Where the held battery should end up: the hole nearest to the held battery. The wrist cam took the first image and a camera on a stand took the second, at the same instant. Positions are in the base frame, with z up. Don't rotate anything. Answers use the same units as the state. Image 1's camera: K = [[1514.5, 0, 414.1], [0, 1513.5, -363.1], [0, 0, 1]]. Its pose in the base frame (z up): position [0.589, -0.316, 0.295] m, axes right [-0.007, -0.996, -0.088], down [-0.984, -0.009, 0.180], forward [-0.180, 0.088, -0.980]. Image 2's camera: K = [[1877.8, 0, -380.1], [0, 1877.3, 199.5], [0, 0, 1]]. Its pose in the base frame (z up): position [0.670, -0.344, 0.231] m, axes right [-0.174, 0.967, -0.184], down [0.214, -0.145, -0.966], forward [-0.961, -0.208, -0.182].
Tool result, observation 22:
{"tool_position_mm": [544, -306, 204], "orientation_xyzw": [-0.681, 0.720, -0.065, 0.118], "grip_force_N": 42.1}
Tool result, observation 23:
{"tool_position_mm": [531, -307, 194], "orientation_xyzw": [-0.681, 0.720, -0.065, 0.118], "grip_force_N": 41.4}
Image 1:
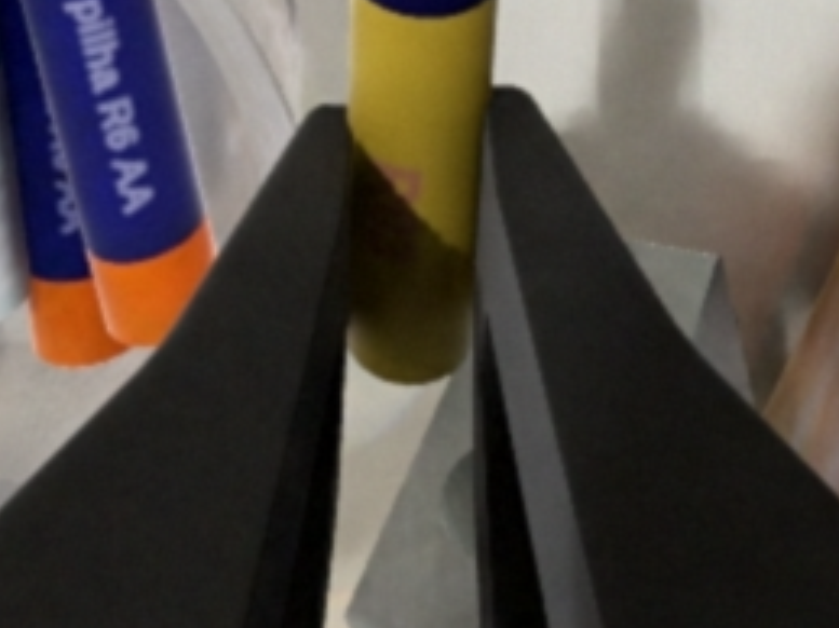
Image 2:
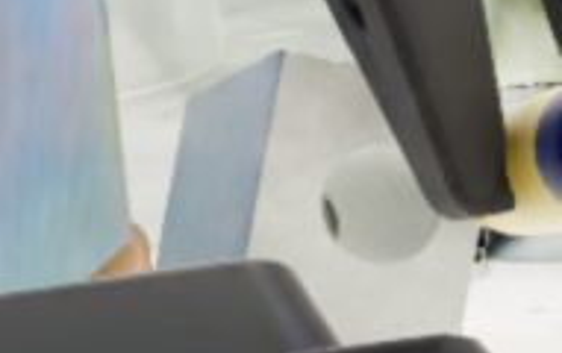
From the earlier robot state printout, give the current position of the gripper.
[531, -307, 194]
